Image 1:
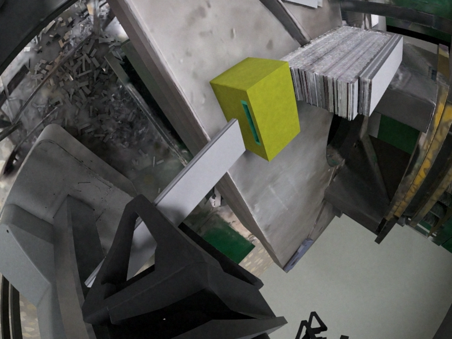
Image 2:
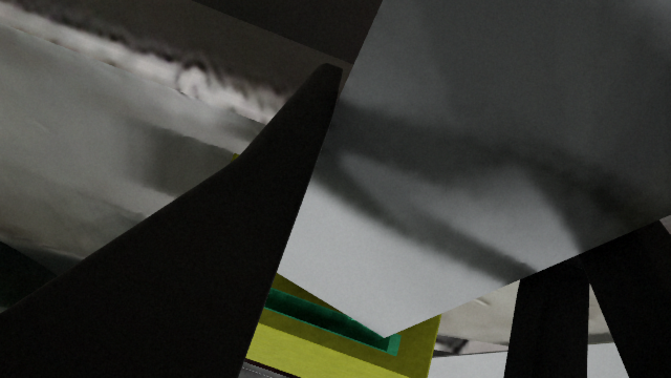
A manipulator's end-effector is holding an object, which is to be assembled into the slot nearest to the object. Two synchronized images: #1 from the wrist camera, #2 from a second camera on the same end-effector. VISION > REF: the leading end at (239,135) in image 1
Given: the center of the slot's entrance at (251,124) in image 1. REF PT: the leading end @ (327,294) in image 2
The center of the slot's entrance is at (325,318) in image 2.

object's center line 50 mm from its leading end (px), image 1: (194,184)
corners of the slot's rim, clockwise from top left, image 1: (242,103), (247,105), (259,143), (255,140)
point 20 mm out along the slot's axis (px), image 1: (232,140)
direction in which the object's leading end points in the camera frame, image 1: [0.64, -0.72, 0.26]
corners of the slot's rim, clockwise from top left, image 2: (263,286), (391,333), (386,351), (257,304)
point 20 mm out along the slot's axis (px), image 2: (345,300)
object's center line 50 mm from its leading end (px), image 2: (374,251)
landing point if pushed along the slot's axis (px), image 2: (317,304)
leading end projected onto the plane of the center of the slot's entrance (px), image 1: (250,126)

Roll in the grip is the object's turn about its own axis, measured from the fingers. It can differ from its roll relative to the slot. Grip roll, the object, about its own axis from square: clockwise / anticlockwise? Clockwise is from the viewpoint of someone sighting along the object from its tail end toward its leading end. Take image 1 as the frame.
clockwise

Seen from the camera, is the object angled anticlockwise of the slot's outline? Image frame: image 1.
No

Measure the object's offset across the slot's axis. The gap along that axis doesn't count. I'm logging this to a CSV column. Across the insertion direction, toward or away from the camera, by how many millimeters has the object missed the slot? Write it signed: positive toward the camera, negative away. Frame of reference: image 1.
-4.3

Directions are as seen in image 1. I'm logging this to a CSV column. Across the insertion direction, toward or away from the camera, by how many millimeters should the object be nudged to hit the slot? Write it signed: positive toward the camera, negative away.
4.3

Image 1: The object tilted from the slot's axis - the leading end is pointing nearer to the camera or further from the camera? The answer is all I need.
further

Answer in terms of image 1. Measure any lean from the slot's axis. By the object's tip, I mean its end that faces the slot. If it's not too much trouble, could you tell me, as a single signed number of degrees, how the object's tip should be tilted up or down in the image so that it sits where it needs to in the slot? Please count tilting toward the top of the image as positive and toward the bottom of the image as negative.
-6.0°

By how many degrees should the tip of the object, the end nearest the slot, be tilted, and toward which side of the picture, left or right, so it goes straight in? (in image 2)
4.2° to the left

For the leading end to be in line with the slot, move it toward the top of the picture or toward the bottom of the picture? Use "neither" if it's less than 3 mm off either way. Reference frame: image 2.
down

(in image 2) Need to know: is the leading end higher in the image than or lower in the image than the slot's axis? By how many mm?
higher, 3.7 mm
